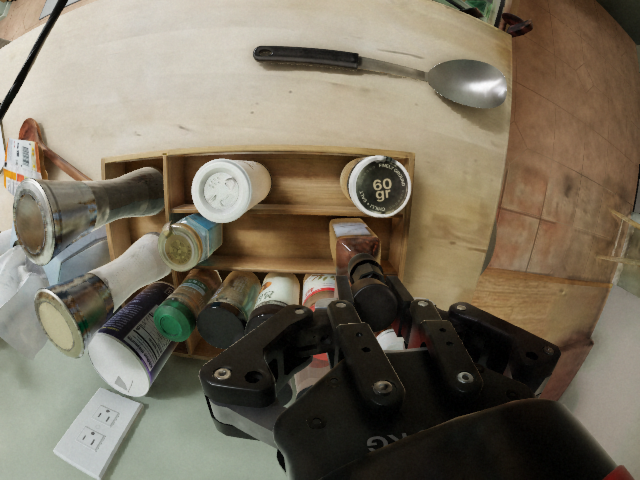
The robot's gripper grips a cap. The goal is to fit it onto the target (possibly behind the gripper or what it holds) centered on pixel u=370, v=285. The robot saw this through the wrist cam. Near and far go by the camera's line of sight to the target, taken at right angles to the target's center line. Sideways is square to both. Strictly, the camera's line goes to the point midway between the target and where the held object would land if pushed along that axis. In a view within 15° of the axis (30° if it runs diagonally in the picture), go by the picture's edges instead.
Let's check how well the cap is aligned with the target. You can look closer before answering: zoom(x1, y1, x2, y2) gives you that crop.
zoom(310, 250, 420, 360)
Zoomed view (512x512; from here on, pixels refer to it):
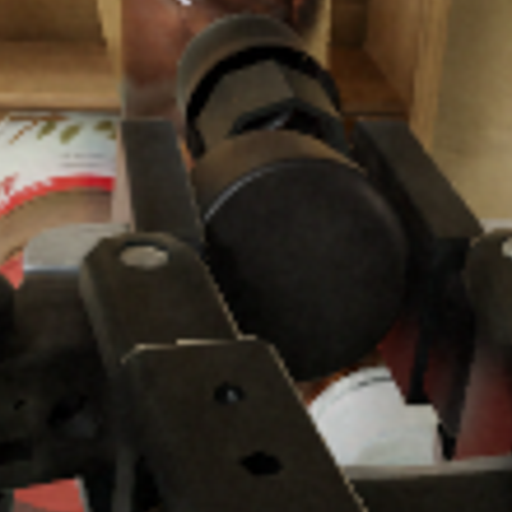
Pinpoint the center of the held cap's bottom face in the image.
(267,229)
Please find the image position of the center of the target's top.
(283,164)
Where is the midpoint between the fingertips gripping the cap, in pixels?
(255,189)
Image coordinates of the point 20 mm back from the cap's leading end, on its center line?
(301,274)
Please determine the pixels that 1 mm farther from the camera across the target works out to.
6.0
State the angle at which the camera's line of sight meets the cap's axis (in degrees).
19°
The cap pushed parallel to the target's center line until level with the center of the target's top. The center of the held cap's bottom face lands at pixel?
(233,146)
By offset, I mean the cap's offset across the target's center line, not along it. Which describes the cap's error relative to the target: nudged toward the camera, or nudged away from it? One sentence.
It's nudged toward the camera.
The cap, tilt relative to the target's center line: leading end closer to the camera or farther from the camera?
farther
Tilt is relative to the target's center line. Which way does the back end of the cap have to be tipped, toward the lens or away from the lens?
Away from the lens
